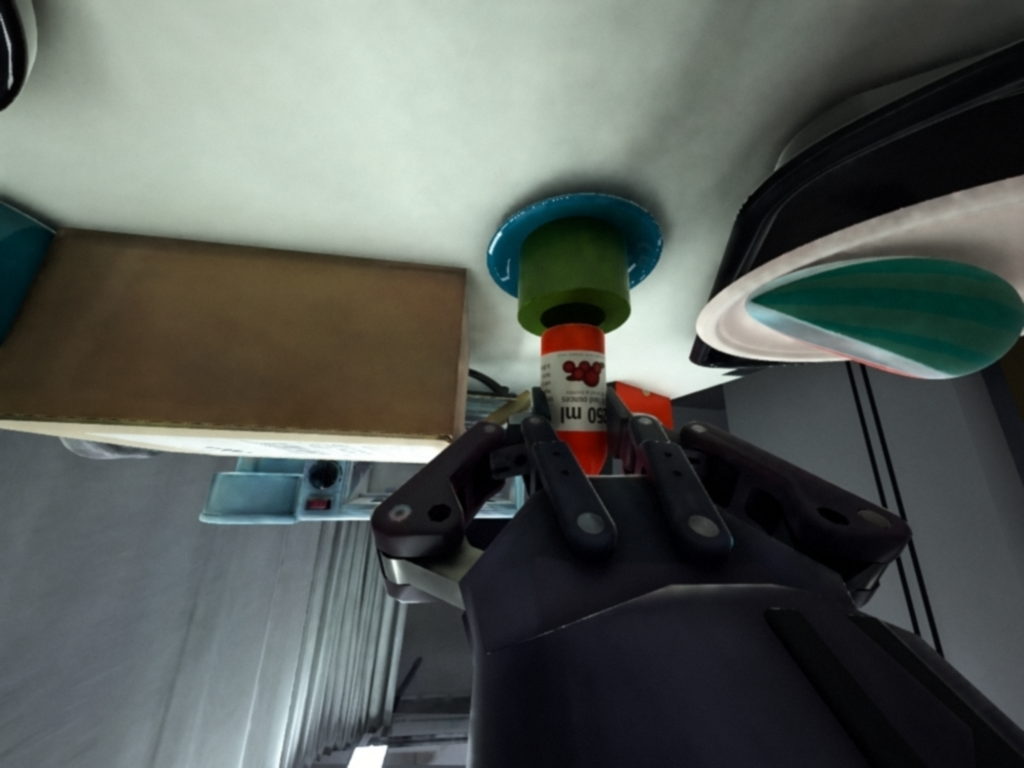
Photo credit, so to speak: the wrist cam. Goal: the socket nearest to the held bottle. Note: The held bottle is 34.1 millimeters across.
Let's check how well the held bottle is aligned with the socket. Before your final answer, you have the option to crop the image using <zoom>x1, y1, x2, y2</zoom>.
<zoom>460, 250, 690, 480</zoom>
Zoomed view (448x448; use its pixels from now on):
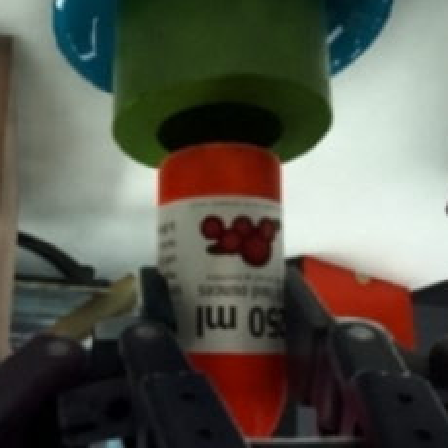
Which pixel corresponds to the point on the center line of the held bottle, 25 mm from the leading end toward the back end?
(219, 247)
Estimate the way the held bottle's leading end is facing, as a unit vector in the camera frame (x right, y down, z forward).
[0.02, -0.99, 0.13]
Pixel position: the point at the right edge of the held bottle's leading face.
(278, 156)
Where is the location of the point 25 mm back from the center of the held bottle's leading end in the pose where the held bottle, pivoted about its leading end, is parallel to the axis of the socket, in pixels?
(220, 245)
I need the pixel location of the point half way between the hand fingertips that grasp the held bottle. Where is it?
(214, 297)
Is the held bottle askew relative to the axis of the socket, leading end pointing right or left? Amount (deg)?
0°
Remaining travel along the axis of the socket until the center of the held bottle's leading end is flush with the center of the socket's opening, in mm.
8.7 mm
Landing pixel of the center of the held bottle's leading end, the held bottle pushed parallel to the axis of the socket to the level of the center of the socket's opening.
(218, 130)
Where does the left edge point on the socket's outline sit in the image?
(155, 138)
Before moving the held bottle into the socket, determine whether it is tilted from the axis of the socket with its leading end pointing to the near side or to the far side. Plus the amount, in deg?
7° to the near side
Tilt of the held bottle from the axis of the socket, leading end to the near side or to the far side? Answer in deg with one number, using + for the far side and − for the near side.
-7
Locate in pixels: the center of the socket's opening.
(218, 134)
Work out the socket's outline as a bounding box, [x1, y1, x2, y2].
[155, 102, 284, 160]
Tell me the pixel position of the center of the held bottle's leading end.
(218, 159)
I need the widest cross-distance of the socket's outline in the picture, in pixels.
129
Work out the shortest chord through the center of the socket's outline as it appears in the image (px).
58
